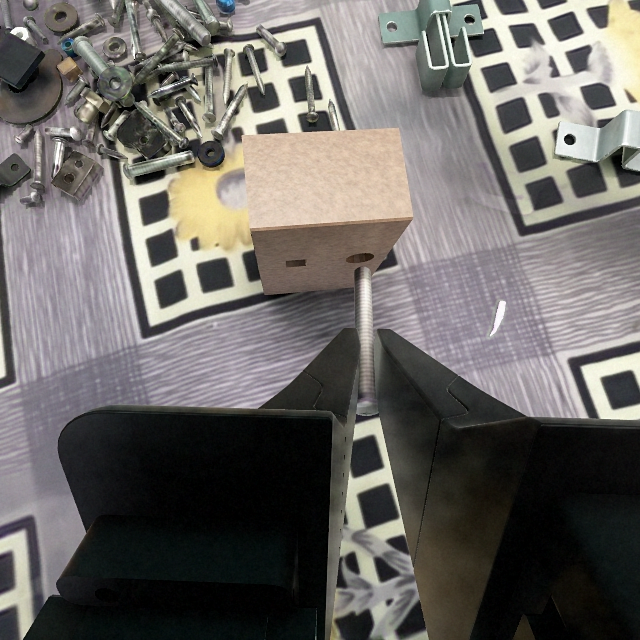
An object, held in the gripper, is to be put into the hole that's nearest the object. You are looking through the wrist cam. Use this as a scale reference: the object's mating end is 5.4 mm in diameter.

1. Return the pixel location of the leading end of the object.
(362,270)
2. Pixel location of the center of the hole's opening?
(359,258)
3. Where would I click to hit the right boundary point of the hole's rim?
(374,256)
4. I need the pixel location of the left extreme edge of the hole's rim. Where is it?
(345,260)
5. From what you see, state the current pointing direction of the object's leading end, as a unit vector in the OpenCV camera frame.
[0.03, -0.85, 0.53]
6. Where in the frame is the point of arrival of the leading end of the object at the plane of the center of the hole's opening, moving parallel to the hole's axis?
(360,258)
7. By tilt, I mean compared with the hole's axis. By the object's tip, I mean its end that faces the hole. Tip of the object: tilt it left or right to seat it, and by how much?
Left by 4.7°
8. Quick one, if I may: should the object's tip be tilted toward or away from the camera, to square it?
Toward
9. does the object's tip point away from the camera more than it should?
yes
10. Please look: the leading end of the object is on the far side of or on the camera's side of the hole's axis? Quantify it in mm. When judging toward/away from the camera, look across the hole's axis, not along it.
Far side, 0.1 mm
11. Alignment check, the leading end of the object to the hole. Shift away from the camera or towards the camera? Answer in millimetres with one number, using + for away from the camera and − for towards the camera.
-0.1
